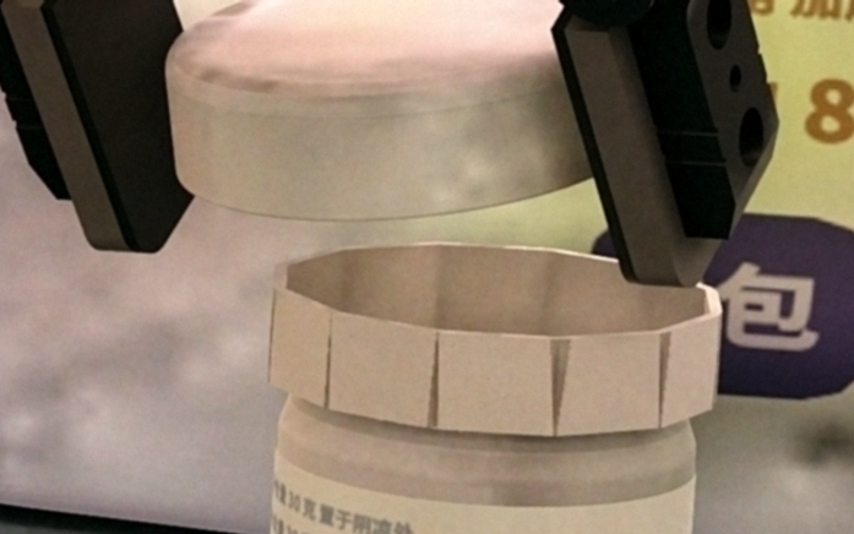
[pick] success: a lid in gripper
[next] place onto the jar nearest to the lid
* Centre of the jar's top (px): (496, 288)
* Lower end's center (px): (412, 149)
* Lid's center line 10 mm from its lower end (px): (404, 62)
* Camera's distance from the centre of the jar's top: 67.1 cm
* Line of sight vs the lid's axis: 74°
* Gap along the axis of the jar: 15 mm
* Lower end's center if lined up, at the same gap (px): (504, 156)
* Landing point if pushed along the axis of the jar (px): (404, 282)

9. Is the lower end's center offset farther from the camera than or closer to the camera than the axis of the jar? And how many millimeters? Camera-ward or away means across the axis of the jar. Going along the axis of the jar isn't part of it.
0 mm

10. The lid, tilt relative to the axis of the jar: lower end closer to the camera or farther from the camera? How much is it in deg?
Farther, 6°

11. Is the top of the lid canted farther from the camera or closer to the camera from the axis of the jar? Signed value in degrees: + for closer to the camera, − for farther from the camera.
6

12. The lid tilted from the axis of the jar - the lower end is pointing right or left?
Right

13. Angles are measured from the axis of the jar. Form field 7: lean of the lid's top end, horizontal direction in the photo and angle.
Left, 9°

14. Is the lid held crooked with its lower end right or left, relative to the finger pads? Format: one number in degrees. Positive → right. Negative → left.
0
